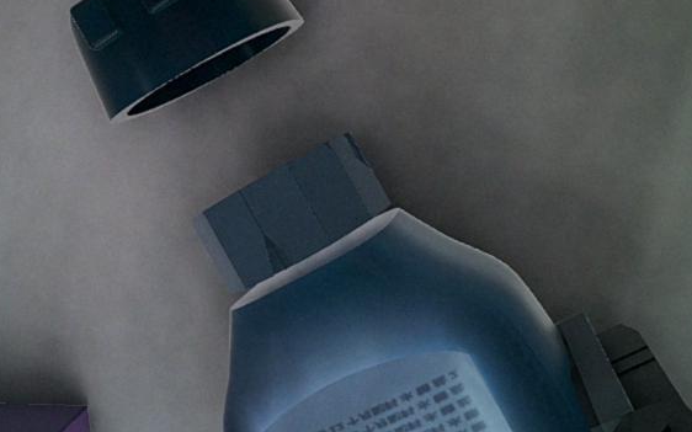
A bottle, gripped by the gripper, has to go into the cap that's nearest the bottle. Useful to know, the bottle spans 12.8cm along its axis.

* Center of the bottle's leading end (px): [272, 174]
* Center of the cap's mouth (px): [210, 71]
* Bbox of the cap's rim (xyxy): [127, 25, 290, 115]
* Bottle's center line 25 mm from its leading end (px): [334, 287]
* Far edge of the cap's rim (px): [215, 78]
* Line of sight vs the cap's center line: 84 deg
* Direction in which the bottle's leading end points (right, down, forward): [-0.49, -0.87, 0.04]
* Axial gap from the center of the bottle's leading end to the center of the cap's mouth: 22.8 mm
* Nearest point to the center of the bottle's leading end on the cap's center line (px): [270, 176]
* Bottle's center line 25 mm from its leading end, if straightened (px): [334, 283]
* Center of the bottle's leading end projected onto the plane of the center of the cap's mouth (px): [213, 70]

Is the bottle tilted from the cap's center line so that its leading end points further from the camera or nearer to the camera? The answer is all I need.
Further

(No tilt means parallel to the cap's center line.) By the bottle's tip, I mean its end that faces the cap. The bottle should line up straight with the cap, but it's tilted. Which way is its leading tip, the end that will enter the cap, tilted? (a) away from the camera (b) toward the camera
a

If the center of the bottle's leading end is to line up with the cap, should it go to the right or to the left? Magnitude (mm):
0.5 mm left
